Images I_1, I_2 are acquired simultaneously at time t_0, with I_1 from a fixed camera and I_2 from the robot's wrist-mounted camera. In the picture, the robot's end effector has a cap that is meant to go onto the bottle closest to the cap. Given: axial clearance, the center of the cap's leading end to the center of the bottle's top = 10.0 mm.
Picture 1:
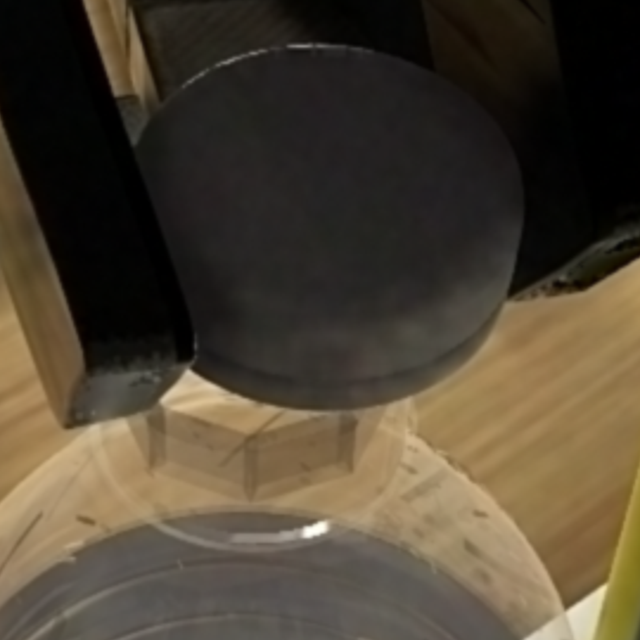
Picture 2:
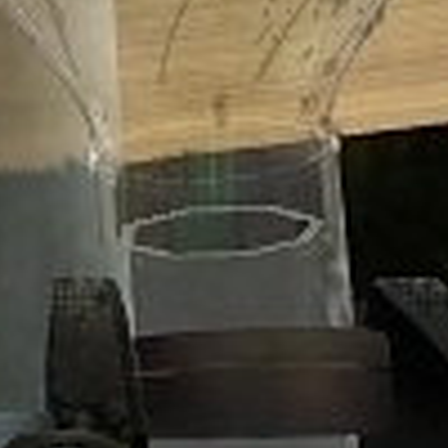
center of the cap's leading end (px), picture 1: [314, 264]
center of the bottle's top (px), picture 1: [253, 344]
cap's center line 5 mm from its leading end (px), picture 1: [320, 214]
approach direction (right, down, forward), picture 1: [0.06, 0.67, 0.74]
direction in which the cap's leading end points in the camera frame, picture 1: [0.03, 0.58, 0.81]
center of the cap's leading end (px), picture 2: [252, 338]
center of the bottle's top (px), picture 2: [218, 233]
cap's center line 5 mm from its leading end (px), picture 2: [255, 389]
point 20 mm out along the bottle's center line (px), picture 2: [235, 436]
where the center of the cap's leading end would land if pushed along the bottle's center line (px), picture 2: [243, 241]
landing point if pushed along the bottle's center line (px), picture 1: [308, 364]
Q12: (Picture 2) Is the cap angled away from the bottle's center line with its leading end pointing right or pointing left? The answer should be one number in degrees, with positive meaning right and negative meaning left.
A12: +1.1
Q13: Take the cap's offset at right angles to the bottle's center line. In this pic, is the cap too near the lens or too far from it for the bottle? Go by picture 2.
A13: Too far
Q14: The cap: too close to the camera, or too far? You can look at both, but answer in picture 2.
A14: Too far
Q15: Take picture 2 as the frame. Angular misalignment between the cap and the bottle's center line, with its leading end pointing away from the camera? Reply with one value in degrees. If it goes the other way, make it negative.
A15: -6.4
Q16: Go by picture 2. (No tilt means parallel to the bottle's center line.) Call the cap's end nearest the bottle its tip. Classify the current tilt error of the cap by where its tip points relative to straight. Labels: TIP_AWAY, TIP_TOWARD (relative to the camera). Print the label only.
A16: TIP_TOWARD
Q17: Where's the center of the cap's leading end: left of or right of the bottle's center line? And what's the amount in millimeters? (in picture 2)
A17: 2.4 mm right
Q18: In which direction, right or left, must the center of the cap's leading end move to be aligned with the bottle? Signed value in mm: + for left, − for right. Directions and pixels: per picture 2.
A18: +2.4
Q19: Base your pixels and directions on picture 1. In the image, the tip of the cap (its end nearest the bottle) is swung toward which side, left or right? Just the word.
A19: left
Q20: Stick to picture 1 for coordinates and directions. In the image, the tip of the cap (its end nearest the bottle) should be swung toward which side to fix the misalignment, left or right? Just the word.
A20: right
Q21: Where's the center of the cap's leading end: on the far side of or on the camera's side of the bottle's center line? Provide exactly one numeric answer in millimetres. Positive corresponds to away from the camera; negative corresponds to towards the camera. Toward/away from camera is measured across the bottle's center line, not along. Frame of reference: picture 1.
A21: -2.0
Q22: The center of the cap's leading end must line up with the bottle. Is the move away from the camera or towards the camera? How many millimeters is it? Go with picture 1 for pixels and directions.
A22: 2.0 mm away
